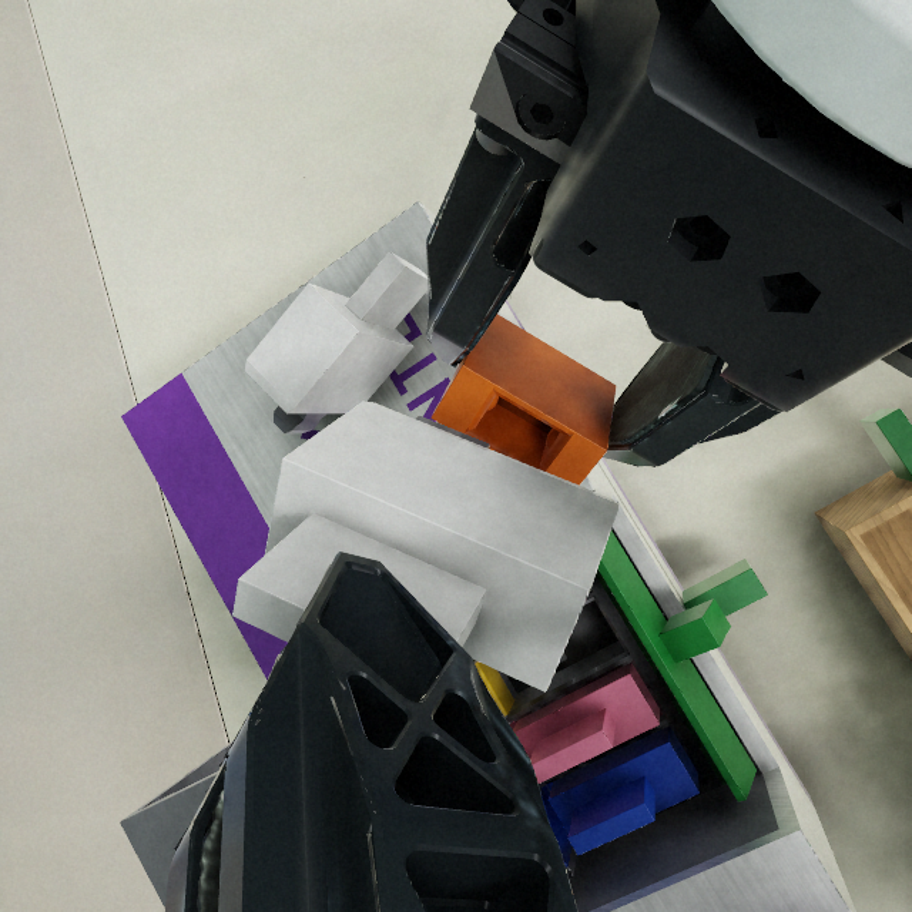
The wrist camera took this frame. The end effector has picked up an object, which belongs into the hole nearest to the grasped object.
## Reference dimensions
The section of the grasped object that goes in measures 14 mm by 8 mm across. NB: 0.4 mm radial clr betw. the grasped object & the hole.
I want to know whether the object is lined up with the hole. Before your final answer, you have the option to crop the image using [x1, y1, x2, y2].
[250, 320, 640, 710]
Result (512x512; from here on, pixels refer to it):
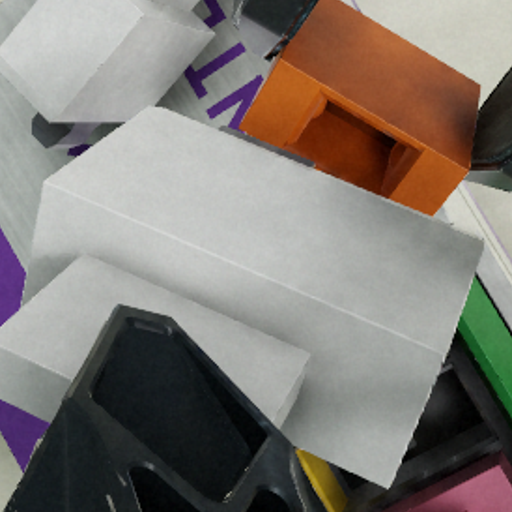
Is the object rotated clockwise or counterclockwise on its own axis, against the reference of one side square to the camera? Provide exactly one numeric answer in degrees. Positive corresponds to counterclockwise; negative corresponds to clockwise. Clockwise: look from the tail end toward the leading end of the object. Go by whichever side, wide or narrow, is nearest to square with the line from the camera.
+23.7
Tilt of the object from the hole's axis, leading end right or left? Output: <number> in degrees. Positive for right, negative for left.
+8.7
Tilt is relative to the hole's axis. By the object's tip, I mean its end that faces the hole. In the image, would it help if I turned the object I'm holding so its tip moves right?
No
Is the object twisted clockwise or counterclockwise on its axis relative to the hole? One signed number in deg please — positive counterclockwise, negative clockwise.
+14.3
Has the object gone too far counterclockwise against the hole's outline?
Yes
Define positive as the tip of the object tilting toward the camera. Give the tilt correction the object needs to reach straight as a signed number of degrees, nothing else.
7.7
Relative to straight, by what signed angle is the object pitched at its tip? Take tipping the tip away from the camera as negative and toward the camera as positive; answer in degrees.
-7.7°
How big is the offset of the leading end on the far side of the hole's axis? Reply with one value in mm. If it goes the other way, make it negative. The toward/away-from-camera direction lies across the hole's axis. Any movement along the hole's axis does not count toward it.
-0.3
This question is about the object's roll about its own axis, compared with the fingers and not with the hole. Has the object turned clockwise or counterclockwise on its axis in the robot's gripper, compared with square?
Counterclockwise
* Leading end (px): (268, 160)
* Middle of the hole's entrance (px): (351, 148)
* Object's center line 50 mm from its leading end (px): (96, 345)
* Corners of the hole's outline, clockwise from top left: (320, 95), (416, 151), (381, 198), (288, 145)
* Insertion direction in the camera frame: [0.23, -0.53, 0.81]
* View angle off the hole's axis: 32.4°
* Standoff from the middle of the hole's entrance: 11.2 mm
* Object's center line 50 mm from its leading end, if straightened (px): (152, 425)
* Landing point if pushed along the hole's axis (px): (285, 121)
